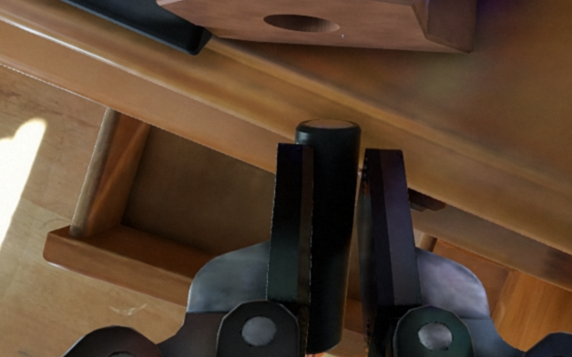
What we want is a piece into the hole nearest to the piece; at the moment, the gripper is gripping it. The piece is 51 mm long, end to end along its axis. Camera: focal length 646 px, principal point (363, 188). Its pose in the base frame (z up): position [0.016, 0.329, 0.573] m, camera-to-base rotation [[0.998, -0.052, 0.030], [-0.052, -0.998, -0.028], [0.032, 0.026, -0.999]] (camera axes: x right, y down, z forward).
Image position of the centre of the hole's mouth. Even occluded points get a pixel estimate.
(301, 23)
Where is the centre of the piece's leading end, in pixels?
(329, 122)
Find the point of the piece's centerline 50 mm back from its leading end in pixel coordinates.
(318, 344)
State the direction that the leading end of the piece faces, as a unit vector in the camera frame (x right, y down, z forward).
[0.06, -0.96, -0.26]
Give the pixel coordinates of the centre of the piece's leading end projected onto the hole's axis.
(297, 120)
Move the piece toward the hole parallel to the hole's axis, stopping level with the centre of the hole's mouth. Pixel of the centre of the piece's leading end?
(334, 28)
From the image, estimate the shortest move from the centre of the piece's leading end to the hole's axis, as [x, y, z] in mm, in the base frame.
[-6.4, 0.7, 2.1]
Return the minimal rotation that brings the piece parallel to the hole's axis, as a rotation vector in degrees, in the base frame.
[-13, 1, 0]
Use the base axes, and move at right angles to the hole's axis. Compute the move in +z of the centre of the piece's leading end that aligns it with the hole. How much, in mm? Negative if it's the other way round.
2.1
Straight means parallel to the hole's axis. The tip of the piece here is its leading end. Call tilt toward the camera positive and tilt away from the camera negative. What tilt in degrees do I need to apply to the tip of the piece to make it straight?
-14°
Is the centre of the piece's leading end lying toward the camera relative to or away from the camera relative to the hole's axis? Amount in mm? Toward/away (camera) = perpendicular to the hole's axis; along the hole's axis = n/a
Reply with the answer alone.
Away, 1.8 mm
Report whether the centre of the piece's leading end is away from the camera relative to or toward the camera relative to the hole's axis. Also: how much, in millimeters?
Away, 1.8 mm
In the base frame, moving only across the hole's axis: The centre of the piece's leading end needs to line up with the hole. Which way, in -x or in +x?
-x
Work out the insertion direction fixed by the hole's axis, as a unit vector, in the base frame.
[0.10, 0.99, 0.00]
